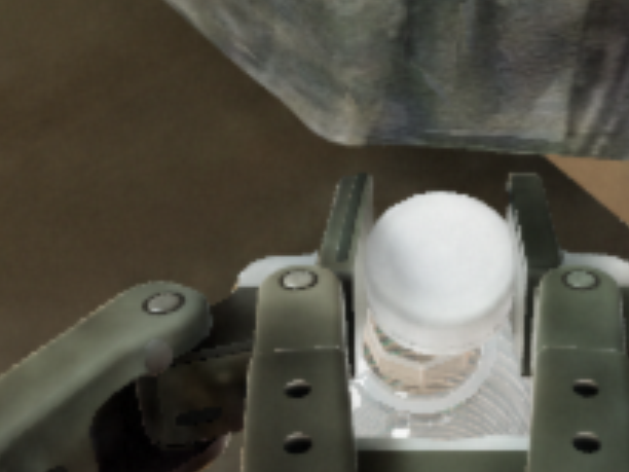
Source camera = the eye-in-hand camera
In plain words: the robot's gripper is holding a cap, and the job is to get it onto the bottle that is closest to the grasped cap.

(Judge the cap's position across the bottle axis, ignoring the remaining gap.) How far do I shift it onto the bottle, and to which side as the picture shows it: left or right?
4.3 mm to the left
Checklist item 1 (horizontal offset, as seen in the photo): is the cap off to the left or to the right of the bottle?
Right
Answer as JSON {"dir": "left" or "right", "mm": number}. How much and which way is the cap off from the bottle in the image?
{"dir": "right", "mm": 4.3}
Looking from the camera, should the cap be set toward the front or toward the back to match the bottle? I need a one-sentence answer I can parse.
It should be set toward the front.
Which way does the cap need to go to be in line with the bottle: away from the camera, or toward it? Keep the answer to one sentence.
It needs to go toward the camera.
